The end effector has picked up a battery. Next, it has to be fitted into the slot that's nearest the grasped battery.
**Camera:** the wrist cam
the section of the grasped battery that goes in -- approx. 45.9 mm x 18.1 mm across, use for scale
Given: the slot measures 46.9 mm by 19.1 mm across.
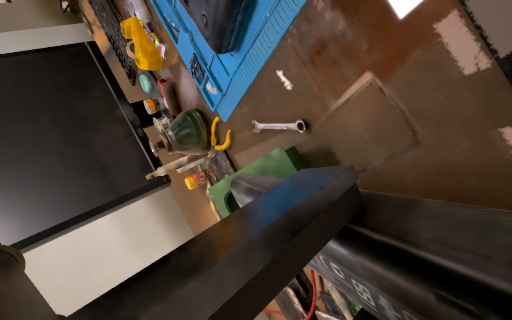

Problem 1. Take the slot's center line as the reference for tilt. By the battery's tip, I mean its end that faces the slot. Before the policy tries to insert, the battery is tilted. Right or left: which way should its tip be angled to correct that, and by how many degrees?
Right, 18 degrees

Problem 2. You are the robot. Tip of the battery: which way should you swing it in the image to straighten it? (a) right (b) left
a

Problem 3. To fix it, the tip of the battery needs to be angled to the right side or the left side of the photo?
It needs to be angled to the right side.

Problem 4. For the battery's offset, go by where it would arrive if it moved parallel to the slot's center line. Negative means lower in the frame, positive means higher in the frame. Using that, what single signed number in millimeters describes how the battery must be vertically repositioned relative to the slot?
-12.1 mm

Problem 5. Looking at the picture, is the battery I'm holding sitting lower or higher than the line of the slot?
higher

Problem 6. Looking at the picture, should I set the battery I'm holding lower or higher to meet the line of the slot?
lower

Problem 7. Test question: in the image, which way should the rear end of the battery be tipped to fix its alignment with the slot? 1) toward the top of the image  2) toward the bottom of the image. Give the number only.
1

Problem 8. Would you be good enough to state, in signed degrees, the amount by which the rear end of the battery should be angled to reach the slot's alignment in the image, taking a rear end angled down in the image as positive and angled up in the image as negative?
-9°

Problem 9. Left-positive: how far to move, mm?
4.8 mm
